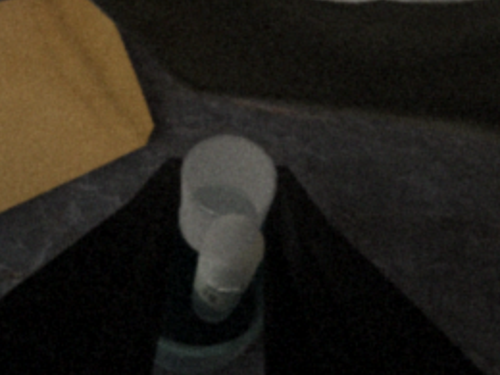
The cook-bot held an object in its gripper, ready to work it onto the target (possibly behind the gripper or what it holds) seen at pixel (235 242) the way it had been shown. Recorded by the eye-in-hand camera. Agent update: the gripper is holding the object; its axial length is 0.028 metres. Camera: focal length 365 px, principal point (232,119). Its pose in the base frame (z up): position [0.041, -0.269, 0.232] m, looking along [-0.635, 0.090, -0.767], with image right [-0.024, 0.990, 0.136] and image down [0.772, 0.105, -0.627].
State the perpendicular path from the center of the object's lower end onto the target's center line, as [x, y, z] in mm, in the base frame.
[-1.7, 8.4, 0.0]
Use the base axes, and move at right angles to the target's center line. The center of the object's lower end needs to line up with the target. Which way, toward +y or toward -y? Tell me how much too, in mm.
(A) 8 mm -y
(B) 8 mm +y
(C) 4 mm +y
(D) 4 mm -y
B
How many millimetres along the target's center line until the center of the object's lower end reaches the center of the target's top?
24 mm
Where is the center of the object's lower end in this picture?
(220,217)
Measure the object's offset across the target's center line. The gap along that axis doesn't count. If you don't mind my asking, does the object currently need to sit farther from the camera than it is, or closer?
farther
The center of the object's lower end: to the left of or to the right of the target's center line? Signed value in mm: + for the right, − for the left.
-8
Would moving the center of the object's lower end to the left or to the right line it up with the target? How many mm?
8 mm right
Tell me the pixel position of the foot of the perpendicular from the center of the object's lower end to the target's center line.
(246,214)
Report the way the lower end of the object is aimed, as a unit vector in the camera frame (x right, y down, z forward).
[-0.12, 0.62, 0.77]
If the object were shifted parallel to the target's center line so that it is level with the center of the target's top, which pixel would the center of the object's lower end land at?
(212,245)
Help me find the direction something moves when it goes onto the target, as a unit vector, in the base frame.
[0.00, 0.00, -1.00]
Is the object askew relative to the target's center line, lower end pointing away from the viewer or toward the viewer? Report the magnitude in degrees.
0.8° away
